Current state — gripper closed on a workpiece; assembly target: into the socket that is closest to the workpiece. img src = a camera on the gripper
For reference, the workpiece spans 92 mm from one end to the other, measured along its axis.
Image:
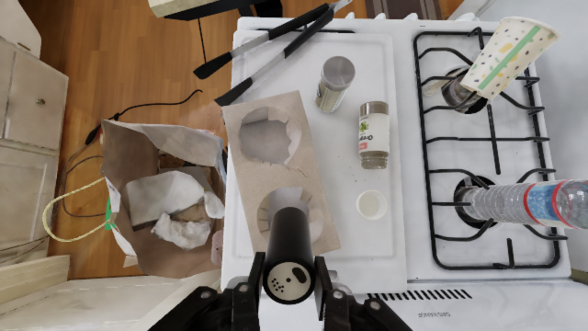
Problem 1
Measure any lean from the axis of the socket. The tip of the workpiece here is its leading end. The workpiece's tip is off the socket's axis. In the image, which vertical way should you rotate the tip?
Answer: Down
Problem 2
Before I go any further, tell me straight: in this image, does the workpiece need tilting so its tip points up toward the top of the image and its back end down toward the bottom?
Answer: No
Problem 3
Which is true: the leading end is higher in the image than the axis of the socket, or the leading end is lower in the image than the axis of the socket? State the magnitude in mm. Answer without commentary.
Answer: 3.5 mm lower
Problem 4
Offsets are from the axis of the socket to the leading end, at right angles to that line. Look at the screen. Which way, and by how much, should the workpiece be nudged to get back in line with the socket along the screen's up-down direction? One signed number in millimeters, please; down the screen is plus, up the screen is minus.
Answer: -3.5 mm
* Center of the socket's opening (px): (290, 217)
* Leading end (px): (290, 224)
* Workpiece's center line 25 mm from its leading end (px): (290, 235)
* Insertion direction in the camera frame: [-0.03, 0.14, 0.99]
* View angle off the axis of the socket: 4.7 degrees
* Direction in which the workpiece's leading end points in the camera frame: [-0.01, -0.18, 0.98]
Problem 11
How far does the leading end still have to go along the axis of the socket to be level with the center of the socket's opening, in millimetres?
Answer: Can't tell exactly from nearly end-on: about 34 to 64 mm. A look from the side would help.
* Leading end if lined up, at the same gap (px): (290, 220)
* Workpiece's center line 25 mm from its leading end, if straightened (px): (290, 227)
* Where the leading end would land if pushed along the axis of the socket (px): (289, 220)
